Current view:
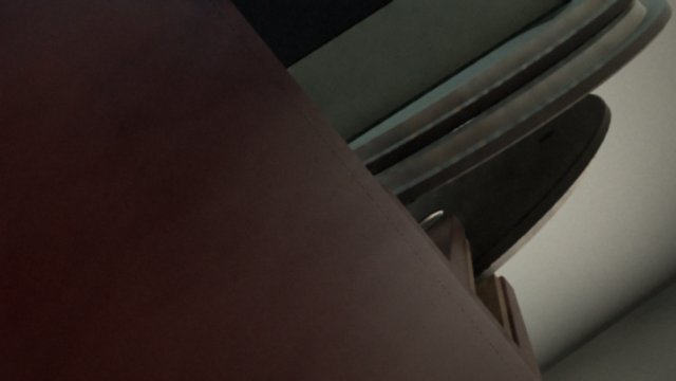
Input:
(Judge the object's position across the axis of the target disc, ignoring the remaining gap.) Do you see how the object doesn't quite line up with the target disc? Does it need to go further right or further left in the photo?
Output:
It needs to go further right.
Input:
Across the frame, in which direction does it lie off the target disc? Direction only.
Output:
left
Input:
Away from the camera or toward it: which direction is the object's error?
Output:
Away from the camera.
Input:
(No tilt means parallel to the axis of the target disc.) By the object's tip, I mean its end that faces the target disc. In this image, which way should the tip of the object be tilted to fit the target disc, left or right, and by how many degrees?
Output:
Right, 7 degrees
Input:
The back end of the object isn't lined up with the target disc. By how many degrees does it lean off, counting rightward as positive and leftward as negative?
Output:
+7°
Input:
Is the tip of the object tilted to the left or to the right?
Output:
The tip is tilted to the left.
